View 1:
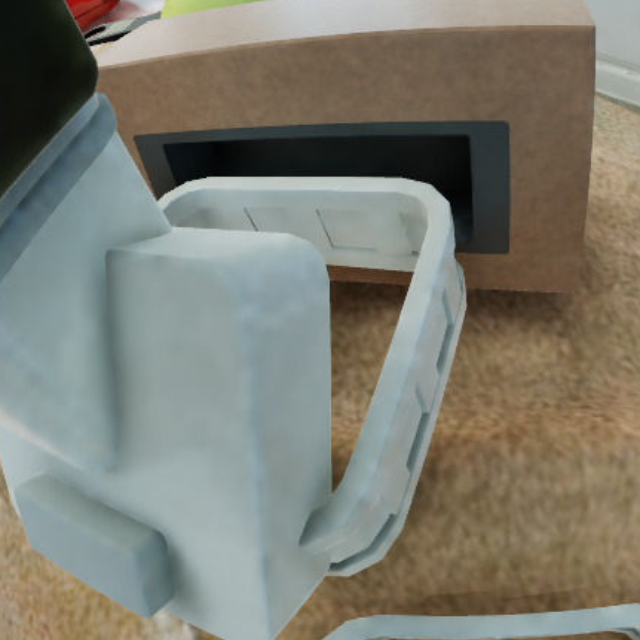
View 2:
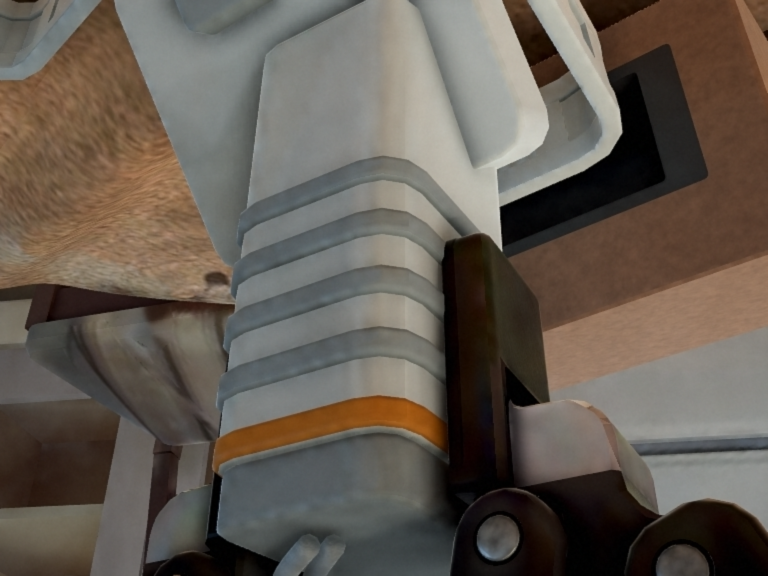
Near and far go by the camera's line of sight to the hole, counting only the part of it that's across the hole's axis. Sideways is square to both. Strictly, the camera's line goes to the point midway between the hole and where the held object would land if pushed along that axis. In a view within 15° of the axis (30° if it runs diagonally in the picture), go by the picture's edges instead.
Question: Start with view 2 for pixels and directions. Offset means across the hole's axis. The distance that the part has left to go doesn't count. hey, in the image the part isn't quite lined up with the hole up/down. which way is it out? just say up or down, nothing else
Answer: up

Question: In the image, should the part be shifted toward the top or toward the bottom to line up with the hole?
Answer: Toward the bottom

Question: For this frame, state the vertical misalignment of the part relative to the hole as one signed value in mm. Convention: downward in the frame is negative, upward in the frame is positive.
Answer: +0.9 mm

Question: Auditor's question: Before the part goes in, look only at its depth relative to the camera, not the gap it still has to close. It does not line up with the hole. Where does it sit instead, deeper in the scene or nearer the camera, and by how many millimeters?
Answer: Deeper in the scene, 4.5 mm

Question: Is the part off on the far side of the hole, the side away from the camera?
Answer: Yes

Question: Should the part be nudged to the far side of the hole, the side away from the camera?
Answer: No

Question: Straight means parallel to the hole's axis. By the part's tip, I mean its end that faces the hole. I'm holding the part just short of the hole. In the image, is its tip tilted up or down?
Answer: Down

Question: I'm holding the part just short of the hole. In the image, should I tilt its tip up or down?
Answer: Up

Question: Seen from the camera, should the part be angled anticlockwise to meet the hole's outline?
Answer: No
